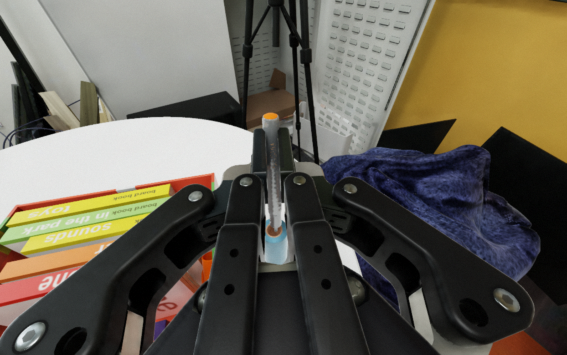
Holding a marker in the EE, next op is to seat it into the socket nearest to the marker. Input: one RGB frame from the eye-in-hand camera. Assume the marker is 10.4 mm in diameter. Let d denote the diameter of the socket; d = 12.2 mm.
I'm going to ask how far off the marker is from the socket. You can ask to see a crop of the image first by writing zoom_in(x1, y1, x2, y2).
zoom_in(230, 200, 330, 300)
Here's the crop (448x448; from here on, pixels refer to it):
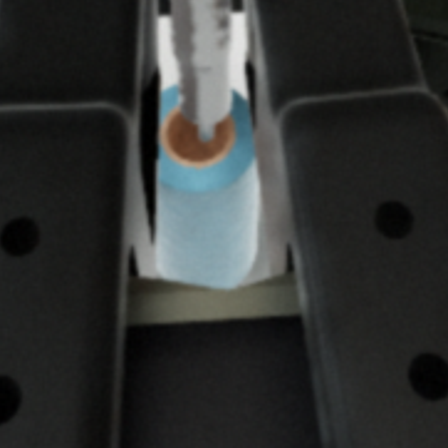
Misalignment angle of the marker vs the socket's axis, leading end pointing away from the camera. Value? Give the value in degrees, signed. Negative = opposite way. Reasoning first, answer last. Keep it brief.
Leading end at (206, 138)
30 mm back along its center line: (201, 29)
If it were straight, that would be at (202, 44)
The difference has a component of 14.9 px away from the camera
At about 5.07 px/mm, that's 14.9 / 5.07 = 2.9 mm
Its rear end leans asin(2.9 / 30) = 6° that way, so its leading end points towards the camera
Answer: -6
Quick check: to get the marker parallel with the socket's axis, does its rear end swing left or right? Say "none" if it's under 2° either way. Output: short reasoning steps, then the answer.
Leading end at (206, 138)
30 mm back along its center line: (201, 29)
If it were straight, that would be at (202, 44)
The difference has a component of 0.1 px right
At about 6.13 px/mm, that's 0.1 / 6.13 = 0.0 mm
Its rear end leans asin(0.0 / 30) = 0° that way
Answer: none
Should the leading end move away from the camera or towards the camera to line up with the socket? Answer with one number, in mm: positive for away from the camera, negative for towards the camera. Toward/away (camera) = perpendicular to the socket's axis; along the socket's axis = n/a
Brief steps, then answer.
Leading end at (206, 138), socket at (198, 132)
Gap along the axis ≈ 5.7 mm
Pushed straight in, it lands at (207, 154)
Its miss has a component of 21.9 px towards the camera
Scale that way ≈ 4.73 px/mm
Offset = 21.9 / 4.73 = 4.6 mm
Answer: +4.6
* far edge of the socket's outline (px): (196, 105)
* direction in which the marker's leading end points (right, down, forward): [0.00, 0.76, 0.65]
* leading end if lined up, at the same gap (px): (197, 117)
